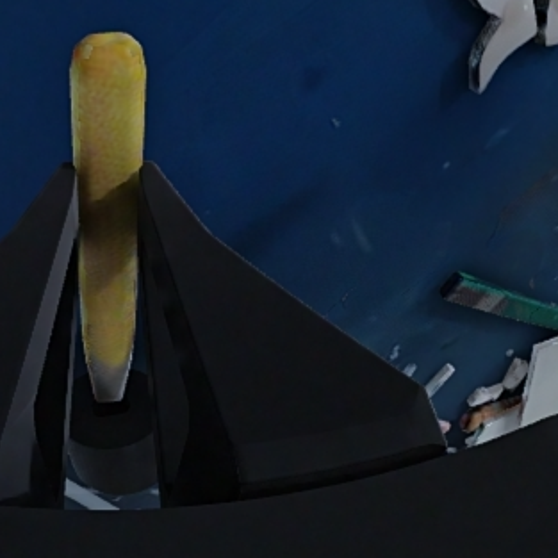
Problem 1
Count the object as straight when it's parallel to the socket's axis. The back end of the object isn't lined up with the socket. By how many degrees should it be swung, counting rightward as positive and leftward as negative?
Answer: -6°
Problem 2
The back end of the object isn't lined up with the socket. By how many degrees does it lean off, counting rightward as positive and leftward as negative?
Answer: +6°
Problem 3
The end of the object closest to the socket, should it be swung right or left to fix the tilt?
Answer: It should be swung right.
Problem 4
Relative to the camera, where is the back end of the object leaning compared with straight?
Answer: Toward the camera
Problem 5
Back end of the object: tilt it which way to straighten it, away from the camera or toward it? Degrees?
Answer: Away from the camera, 10°
